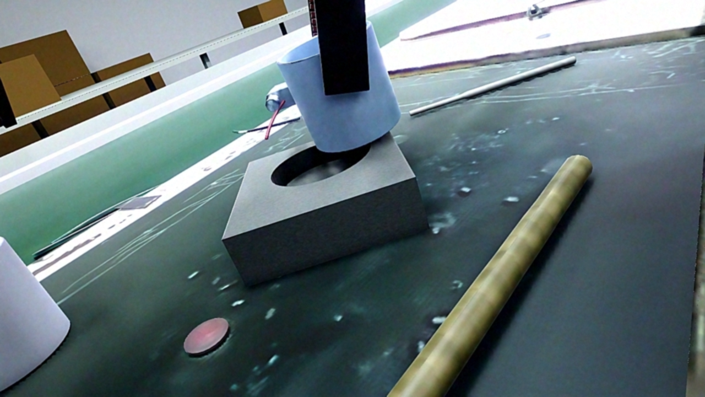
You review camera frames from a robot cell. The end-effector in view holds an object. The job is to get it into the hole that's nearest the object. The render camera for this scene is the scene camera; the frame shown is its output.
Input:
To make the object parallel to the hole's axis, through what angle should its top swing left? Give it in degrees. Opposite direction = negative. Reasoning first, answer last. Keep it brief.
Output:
Bottom at (357, 128)
20 mm back along its center line: (346, 99)
If it were straight, that would be at (347, 97)
The difference has a component of 2.4 px left
At about 1.68 px/mm, that's 2.4 / 1.68 = 1.4 mm
Its top leans asin(1.4 / 20) = 4° that way, so its bottom points right
=> -4
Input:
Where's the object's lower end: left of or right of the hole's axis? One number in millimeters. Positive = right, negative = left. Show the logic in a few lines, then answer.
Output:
Bottom at (357, 128), hole at (320, 160)
Gap along the axis ≈ 3.8 mm
Pushed straight in, it lands at (359, 134)
Its miss has a component of 45.7 px right
Scale that way ≈ 1.67 px/mm
Offset = 45.7 / 1.67 = 27.4 mm
=> 27.4
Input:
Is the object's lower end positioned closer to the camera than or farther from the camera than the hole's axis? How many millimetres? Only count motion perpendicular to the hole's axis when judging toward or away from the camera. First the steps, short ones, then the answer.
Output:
Bottom at (357, 128), hole at (320, 160)
Gap along the axis ≈ 3.8 mm
Pushed straight in, it lands at (359, 134)
Its miss has a component of 11.6 px farther from the camera
Scale that way ≈ 0.53 px/mm
Offset = 11.6 / 0.53 = 21.9 mm
=> Farther, 21.9 mm
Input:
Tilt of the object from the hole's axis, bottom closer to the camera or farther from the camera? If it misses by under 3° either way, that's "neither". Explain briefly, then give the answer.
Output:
If it were straight, the object would be seen about 73° from end-on
It's seen about 69° from end-on
Its top leans 73 - 69 = 4° closer to the camera, so its bottom points farther from the camera
=> Farther
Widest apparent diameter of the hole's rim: 105 px
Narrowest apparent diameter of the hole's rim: 35 px
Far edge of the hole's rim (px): (317, 144)
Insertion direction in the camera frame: [0.30, 0.85, 0.43]
